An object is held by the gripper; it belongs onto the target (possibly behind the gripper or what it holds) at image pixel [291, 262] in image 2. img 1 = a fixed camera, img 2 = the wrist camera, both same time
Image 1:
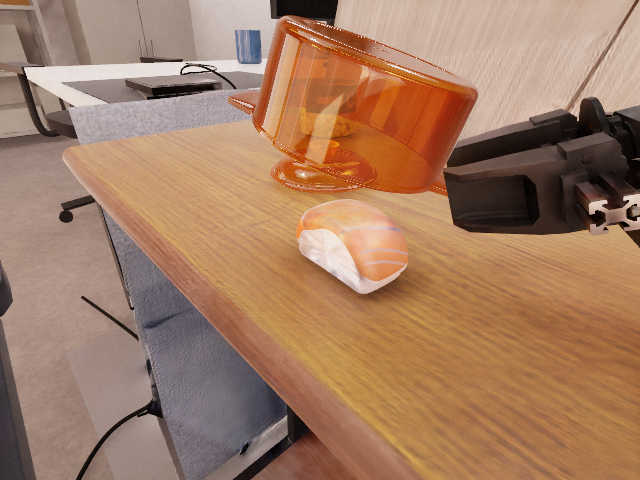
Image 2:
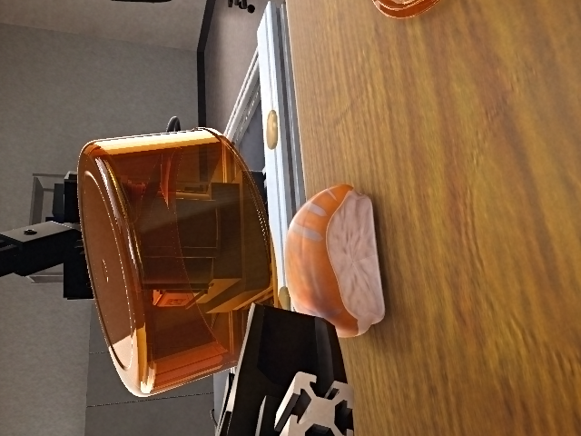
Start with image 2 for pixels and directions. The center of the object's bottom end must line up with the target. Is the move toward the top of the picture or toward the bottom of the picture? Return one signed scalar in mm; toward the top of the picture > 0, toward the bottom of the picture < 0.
-6.1
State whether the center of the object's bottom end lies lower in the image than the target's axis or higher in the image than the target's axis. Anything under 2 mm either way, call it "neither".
Higher
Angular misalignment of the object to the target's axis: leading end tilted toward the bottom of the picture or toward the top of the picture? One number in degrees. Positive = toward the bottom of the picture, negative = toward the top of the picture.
-11.8
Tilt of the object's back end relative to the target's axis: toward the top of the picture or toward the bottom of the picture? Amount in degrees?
Down, 11.8°
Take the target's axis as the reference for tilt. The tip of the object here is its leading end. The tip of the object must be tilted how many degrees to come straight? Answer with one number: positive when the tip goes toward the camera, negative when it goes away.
+12.5°
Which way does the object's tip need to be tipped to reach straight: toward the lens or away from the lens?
Toward the lens, by 12.5°.
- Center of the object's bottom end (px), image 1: (347, 143)
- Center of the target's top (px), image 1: (351, 208)
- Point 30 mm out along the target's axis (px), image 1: (355, 144)
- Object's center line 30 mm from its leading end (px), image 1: (373, 72)
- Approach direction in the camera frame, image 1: [-0.01, 0.87, 0.50]
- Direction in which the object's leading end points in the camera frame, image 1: [-0.30, 0.79, 0.54]
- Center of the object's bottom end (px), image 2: (216, 246)
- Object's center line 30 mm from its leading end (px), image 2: (131, 264)
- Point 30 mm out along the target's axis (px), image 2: (213, 263)
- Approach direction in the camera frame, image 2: [0.94, 0.02, 0.33]
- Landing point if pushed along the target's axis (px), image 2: (291, 246)
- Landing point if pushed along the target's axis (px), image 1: (344, 203)
